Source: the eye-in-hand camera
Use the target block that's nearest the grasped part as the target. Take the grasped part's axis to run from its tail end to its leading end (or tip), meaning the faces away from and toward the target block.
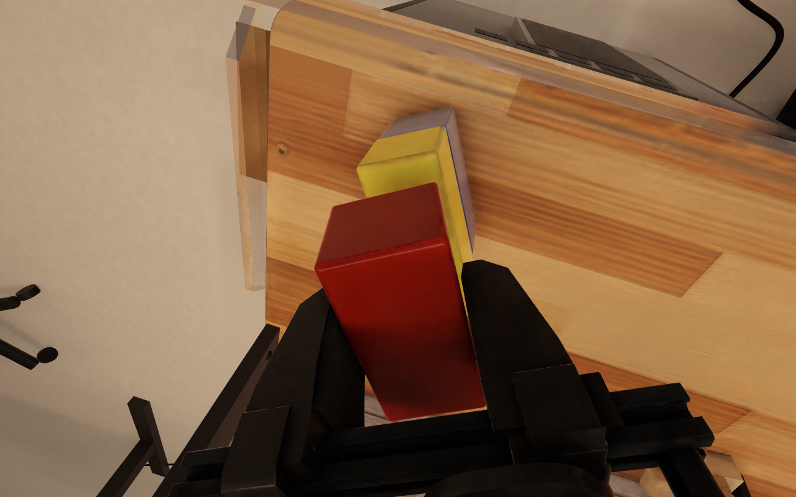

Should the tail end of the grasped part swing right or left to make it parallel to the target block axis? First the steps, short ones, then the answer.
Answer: Leading end at (409, 276)
20 mm back along its center line: (411, 323)
If it were straight, that would be at (396, 322)
The difference has a component of 14.4 px right
At about 3.72 px/mm, that's 14.4 / 3.72 = 3.9 mm
Its tail end leans asin(3.9 / 20) = 11° that way, so its leading end points left
Answer: Left
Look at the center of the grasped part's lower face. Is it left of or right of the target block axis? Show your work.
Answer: Leading end at (409, 276), target block at (416, 237)
Gap along the axis ≈ 22.7 mm
Pushed straight on, it lands at (420, 237)
Its miss has a component of 4.2 px right
Scale that way ≈ 2.79 px/mm
Offset = 4.2 / 2.79 = 1.5 mm
Answer: Right
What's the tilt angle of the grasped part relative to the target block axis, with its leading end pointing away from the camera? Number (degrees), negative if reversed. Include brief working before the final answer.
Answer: If it were straight, the grasped part would be seen about 40° from end-on
It's seen about 38° from end-on
Its tail end leans 40 - 38 = 2° towards the camera, so its leading end points away from the camera
Answer: 2
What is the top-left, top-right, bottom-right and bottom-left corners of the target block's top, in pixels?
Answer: (353, 167), (436, 151), (470, 297), (401, 302)
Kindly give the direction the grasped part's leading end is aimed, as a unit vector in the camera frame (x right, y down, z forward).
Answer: [0.00, -0.56, 0.83]
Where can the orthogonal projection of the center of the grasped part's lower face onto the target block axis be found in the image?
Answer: (404, 276)
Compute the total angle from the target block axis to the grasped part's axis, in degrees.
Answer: 12
